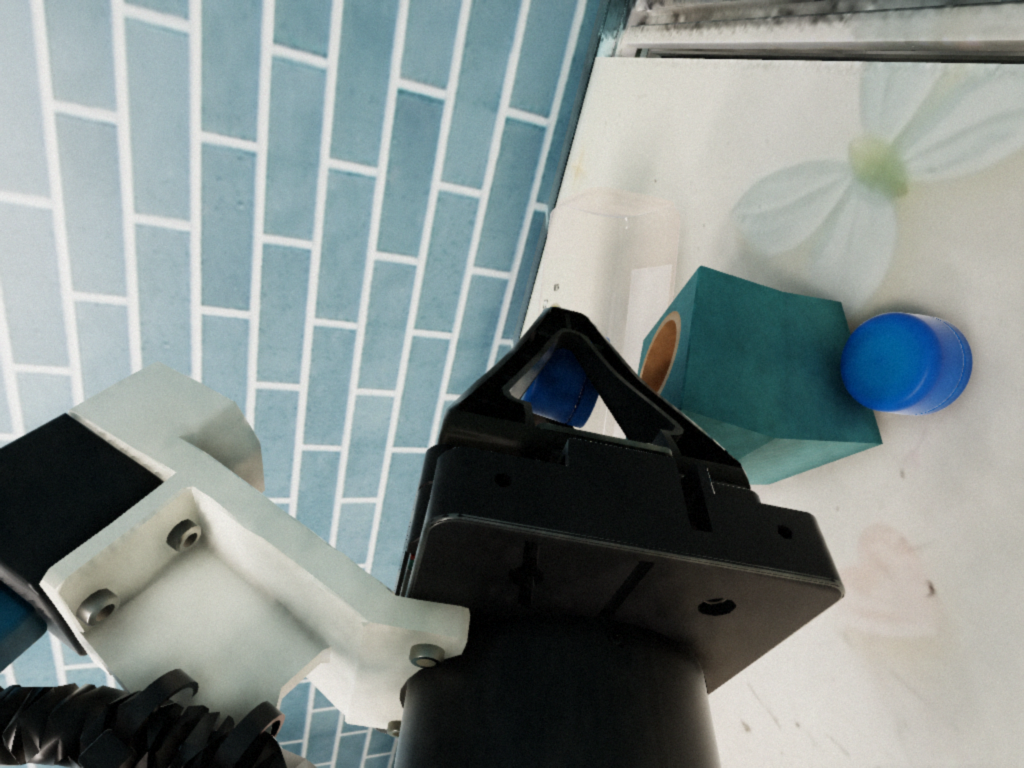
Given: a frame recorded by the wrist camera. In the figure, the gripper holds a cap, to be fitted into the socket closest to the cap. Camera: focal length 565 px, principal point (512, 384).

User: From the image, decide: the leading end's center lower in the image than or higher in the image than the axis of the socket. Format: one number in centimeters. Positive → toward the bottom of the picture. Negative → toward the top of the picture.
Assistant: +1.3

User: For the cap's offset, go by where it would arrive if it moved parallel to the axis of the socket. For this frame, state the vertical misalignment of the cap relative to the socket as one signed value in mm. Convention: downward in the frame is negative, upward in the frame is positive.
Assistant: -13 mm

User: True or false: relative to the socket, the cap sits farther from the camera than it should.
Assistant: False

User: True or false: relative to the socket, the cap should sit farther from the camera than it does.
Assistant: True
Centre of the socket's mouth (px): (657, 362)
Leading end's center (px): (593, 382)
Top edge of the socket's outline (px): (671, 319)
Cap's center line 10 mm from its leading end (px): (564, 373)
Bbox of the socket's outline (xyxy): [639, 319, 676, 404]
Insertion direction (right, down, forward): [0.95, 0.30, 0.03]
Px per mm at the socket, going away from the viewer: 0.7
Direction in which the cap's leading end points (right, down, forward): [0.96, 0.29, 0.03]
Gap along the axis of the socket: 2.3 cm
